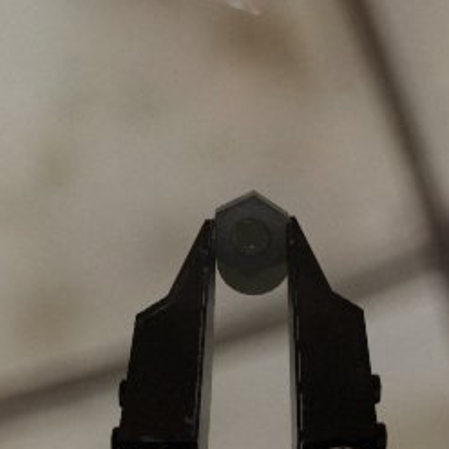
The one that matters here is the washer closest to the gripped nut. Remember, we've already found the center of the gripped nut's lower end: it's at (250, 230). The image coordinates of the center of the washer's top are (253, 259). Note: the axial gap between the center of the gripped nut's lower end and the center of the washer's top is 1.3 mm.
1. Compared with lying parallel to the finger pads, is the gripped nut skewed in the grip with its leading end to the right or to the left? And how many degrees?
0°
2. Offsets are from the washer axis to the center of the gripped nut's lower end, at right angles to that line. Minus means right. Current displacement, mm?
0.6 mm
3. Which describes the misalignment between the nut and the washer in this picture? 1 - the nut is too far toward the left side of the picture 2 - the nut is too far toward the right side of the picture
1
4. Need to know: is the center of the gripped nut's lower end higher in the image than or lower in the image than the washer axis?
Higher
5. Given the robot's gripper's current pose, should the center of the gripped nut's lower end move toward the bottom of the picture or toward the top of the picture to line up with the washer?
Down
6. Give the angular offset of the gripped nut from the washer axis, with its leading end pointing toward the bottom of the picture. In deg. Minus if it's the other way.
-4
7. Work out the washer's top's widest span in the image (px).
76
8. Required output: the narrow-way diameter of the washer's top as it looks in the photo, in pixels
74
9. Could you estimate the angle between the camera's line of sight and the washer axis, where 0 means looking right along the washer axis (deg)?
10
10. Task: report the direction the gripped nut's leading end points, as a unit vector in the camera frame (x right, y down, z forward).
[0.16, -0.06, 0.99]
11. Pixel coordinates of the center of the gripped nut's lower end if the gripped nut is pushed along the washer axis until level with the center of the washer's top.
(251, 229)
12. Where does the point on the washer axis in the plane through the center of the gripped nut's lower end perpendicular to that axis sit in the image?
(253, 260)
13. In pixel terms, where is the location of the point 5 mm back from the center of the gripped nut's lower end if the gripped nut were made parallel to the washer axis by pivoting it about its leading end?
(250, 233)
